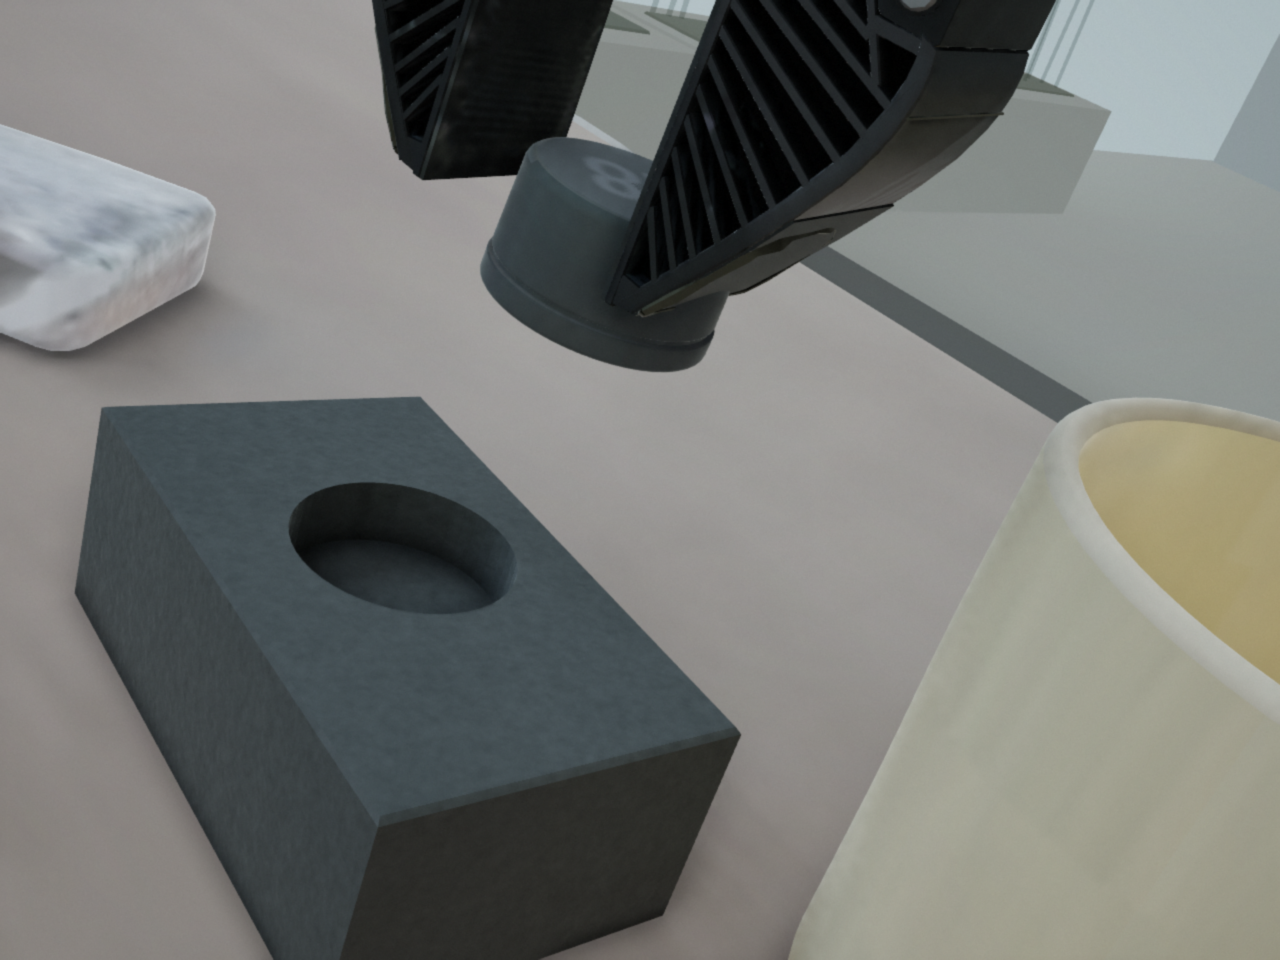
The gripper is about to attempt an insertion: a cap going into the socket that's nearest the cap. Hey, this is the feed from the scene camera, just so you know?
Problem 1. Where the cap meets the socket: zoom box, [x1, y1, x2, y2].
[140, 170, 860, 890]
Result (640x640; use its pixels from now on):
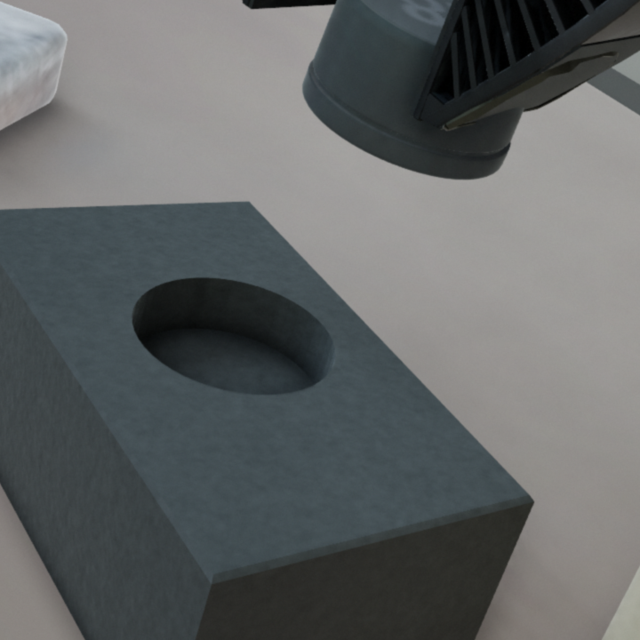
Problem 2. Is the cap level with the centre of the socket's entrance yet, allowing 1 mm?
no
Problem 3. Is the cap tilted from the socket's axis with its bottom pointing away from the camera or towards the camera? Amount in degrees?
away, 1°
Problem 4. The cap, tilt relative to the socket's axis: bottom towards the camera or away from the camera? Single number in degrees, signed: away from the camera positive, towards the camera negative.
1
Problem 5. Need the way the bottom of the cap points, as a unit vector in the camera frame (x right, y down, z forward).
[-0.37, 0.81, 0.46]
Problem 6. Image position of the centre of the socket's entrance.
[236, 332]
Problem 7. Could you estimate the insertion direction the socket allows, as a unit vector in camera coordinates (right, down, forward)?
[-0.30, 0.84, 0.44]
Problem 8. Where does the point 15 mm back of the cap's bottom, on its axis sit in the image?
[441, 30]
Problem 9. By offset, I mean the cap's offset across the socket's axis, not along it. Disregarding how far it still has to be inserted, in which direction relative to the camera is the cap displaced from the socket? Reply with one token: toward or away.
toward
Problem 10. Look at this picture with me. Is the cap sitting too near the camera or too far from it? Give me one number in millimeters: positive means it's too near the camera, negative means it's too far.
+1.1 mm
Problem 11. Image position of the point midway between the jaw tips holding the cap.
[415, 80]
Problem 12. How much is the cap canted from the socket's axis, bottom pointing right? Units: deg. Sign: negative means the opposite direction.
-4
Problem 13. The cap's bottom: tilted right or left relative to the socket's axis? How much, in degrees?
left, 4°
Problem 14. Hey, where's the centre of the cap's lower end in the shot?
[402, 124]
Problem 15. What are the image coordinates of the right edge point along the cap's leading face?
[501, 162]
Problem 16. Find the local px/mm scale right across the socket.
6.4
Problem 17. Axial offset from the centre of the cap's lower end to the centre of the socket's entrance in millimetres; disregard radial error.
42.0 mm
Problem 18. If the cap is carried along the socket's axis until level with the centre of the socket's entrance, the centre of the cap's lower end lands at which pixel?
[327, 362]
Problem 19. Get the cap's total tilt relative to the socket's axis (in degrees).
4°
